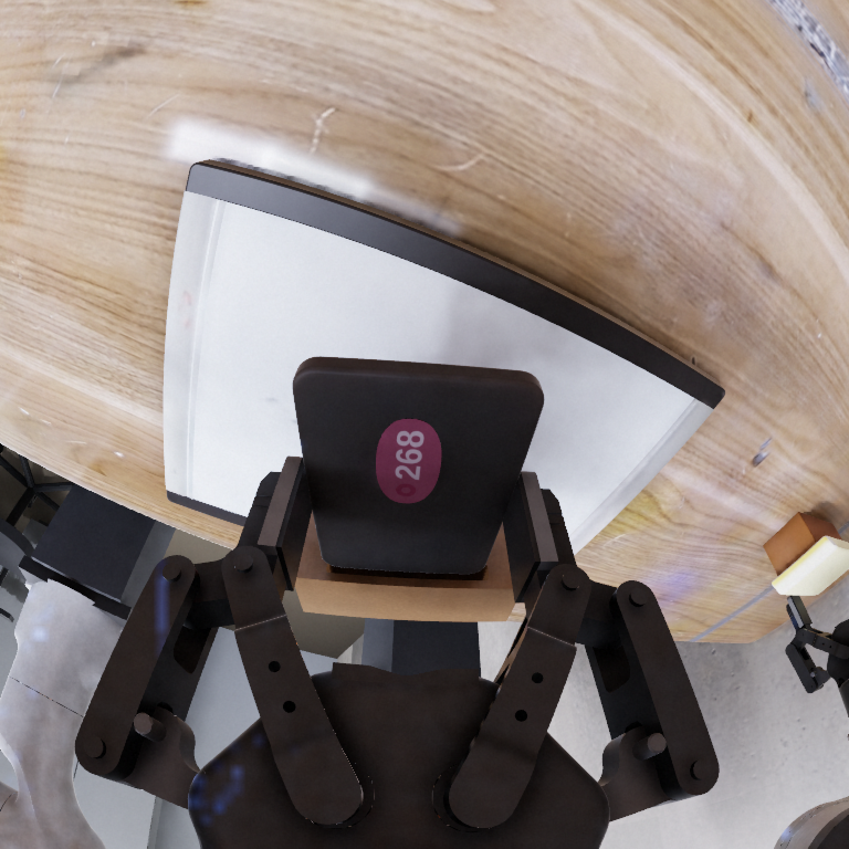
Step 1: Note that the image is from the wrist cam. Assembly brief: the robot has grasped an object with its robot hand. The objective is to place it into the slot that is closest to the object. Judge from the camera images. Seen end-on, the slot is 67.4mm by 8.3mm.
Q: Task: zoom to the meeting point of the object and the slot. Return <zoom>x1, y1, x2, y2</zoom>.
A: <zoom>220, 310, 550, 640</zoom>
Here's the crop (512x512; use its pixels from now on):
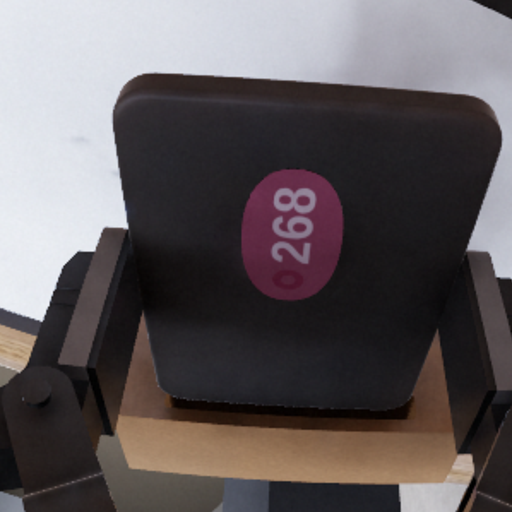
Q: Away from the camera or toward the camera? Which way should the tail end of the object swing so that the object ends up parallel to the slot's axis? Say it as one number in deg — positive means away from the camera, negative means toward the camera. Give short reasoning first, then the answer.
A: Leading end at (284, 397)
50 mm back along its center line: (294, 280)
If it were straight, that would be at (293, 269)
The difference has a component of 10.5 px toward the camera
At about 3.51 px/mm, that's 10.5 / 3.51 = 3.0 mm
Its tail end leans asin(3.0 / 50) = 3° that way, so its leading end points away from the camera
=> 3
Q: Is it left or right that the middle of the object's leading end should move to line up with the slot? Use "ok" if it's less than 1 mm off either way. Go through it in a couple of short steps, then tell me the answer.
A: Leading end at (284, 397), slot at (291, 403)
Gap along the axis ≈ 2.0 mm
Pushed straight in, it lands at (284, 401)
Its miss has a component of 7.2 px left
Scale that way ≈ 3.75 px/mm
Offset = 7.2 / 3.75 = 1.9 mm
=> right
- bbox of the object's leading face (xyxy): [170, 378, 396, 411]
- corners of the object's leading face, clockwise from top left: (173, 378), (395, 390), (396, 411), (170, 399)
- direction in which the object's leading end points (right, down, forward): [-0.08, 0.74, 0.67]
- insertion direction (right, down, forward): [-0.07, 0.78, 0.63]
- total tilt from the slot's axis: 3°
